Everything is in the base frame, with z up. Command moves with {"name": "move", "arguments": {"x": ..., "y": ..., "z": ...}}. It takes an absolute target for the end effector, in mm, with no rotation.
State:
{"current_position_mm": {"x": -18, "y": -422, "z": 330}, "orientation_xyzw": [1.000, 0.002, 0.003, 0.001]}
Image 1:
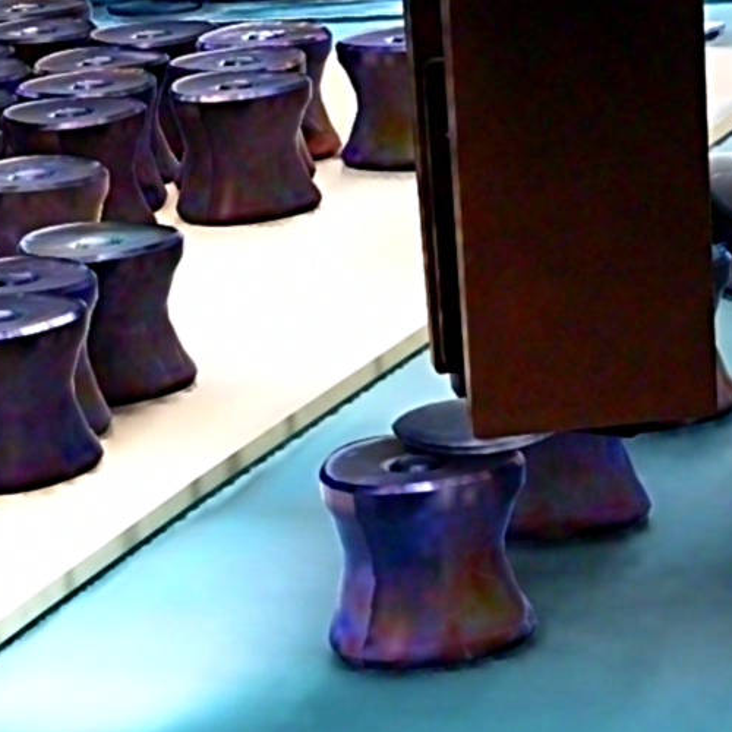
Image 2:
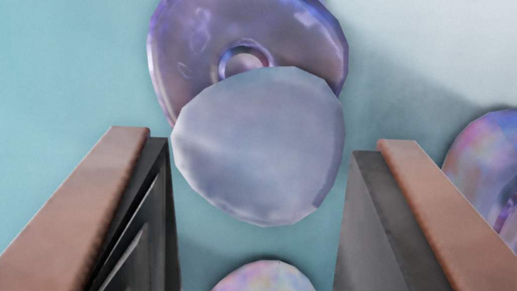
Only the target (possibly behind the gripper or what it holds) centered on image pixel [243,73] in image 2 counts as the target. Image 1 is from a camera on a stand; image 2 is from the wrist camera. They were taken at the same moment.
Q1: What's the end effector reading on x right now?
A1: -18 mm
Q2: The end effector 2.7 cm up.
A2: {"name": "move", "arguments": {"x": -18, "y": -422, "z": 357}}
